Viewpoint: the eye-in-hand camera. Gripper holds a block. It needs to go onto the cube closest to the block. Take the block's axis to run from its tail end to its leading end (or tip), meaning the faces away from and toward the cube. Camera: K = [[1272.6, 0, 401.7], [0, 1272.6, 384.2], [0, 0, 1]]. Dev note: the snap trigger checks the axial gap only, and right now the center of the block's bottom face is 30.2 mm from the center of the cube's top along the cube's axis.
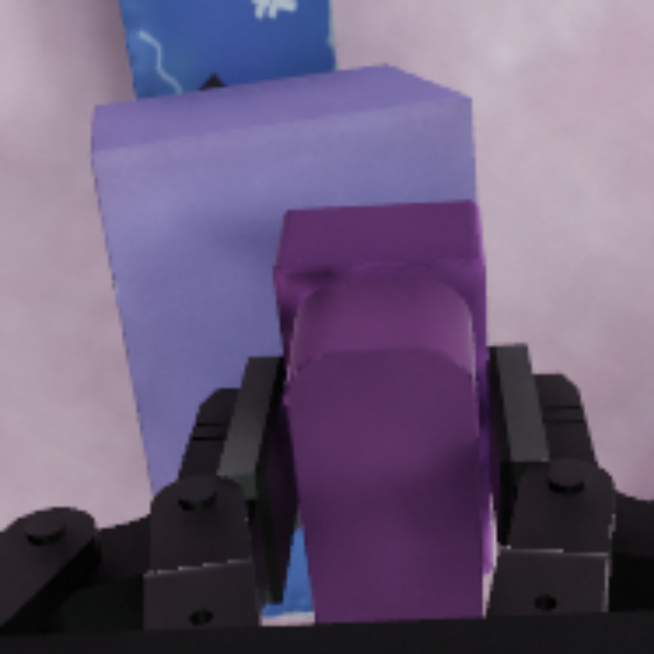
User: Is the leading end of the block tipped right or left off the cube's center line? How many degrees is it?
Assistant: right, 13 degrees

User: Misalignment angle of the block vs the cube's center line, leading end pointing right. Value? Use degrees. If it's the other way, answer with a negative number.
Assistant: 13

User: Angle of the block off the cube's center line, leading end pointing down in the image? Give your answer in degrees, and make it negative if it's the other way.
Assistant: -16

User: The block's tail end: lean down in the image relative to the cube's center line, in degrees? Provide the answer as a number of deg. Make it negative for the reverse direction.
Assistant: 16

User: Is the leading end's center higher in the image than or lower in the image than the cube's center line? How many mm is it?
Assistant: lower, 3.6 mm

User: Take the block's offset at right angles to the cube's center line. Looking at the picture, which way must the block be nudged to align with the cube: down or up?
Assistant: Up

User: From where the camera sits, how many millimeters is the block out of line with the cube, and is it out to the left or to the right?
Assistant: 9.1 mm, to the right

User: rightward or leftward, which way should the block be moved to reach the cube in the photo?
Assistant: leftward

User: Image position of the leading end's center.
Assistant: (393, 370)

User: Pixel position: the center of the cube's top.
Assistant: (309, 306)

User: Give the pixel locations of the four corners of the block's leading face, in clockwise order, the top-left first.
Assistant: (281, 208), (480, 199), (487, 507), (319, 514)

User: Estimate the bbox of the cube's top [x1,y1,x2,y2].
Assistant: [86, 95, 499, 508]

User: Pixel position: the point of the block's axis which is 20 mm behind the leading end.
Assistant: (391, 442)

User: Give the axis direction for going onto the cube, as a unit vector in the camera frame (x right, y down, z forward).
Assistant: [-0.23, -0.32, 0.92]

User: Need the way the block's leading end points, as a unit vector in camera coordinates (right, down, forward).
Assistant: [0.01, -0.58, 0.82]

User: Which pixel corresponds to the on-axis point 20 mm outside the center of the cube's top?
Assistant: (329, 336)

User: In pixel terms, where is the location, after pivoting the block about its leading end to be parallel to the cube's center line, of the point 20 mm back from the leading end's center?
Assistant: (422, 409)

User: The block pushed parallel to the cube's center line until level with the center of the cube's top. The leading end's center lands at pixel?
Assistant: (357, 321)
